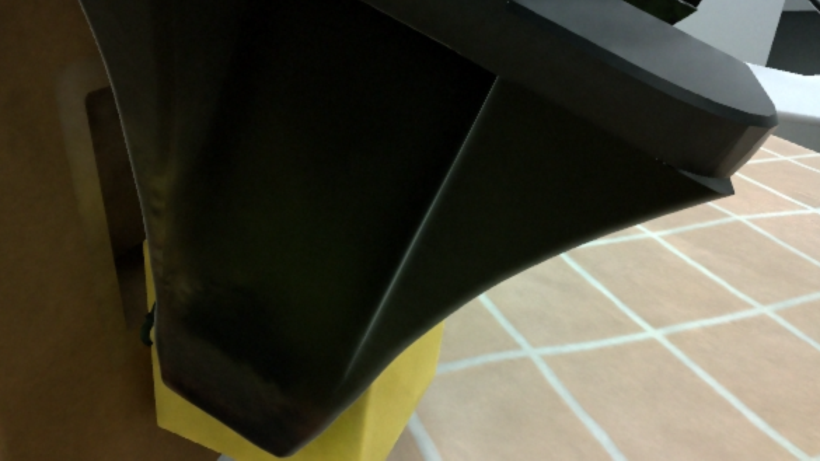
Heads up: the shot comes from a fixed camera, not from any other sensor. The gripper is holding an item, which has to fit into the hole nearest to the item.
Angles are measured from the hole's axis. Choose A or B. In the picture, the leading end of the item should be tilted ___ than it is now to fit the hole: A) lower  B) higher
A

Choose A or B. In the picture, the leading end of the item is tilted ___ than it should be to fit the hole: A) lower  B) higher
B

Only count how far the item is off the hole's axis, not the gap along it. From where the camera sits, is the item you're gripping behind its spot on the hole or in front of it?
Behind

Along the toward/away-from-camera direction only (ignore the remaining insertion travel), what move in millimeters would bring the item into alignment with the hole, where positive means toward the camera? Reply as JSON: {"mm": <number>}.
{"mm": 9.5}

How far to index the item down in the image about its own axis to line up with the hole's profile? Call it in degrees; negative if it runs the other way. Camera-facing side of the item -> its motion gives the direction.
1.5

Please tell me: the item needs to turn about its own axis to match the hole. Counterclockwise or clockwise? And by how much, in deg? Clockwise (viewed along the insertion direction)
counterclockwise, 1.5°
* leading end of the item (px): (220, 287)
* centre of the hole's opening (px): (191, 178)
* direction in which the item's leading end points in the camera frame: [-0.91, -0.27, 0.32]
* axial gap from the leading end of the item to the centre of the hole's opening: 4.6 mm
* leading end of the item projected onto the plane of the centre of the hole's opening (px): (197, 280)
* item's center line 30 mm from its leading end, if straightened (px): (384, 333)
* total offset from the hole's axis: 18.7 mm
